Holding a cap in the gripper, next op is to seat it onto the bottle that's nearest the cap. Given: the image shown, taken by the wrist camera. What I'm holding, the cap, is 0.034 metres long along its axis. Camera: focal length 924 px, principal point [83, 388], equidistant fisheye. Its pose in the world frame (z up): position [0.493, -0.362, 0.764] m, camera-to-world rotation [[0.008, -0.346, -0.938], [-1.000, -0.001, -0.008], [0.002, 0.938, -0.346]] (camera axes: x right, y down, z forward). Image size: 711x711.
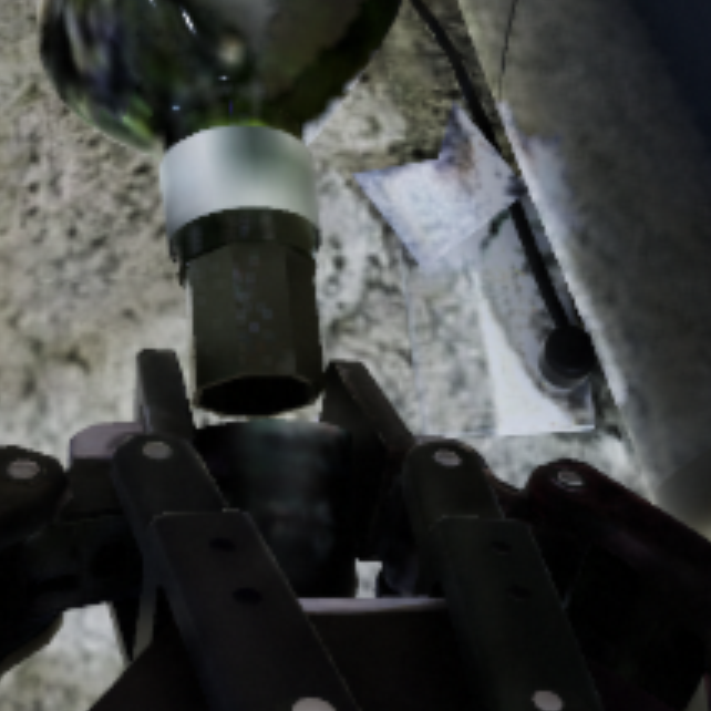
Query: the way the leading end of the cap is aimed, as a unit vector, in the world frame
[0.05, -0.02, -1.00]

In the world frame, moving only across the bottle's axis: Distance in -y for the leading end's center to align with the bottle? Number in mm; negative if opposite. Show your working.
Move right ≈ -0.6 mm, along [0.21, -0.98, 0.00]
Move away from the camera ≈ 7.6 mm, along [-0.98, -0.21, 0.00]
y: -0.6 × -0.98 + 7.6 × -0.21 = -1.0 mm
Final answer: 1.0

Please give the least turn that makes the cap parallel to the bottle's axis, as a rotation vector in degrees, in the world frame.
[1, 3, 0]

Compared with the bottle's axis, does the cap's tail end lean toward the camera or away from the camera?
Away

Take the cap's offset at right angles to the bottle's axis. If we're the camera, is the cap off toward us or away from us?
toward us

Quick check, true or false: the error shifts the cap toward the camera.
True

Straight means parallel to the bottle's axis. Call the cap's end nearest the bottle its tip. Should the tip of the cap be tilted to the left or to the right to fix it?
The tip should be tilted to the left.

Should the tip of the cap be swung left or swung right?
It should be swung left.

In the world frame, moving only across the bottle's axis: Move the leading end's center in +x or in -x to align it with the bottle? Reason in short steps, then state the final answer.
Move right ≈ -0.6 mm, along [0.21, -0.98, 0.00]
Move away from the camera ≈ 7.6 mm, along [-0.98, -0.21, 0.00]
x: -0.6 × 0.21 + 7.6 × -0.98 = -7.6 mm
Final answer: -x

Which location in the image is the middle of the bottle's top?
[257, 396]

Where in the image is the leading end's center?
[264, 442]

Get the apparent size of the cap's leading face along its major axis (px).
177

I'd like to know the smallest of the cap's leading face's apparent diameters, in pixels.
43

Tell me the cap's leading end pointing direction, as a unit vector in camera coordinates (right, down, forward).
[0.02, -0.95, 0.30]

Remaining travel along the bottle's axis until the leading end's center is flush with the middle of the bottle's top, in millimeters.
11.1 mm

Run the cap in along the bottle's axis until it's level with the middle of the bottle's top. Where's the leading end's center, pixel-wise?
[259, 382]

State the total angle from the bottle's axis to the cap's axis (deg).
3
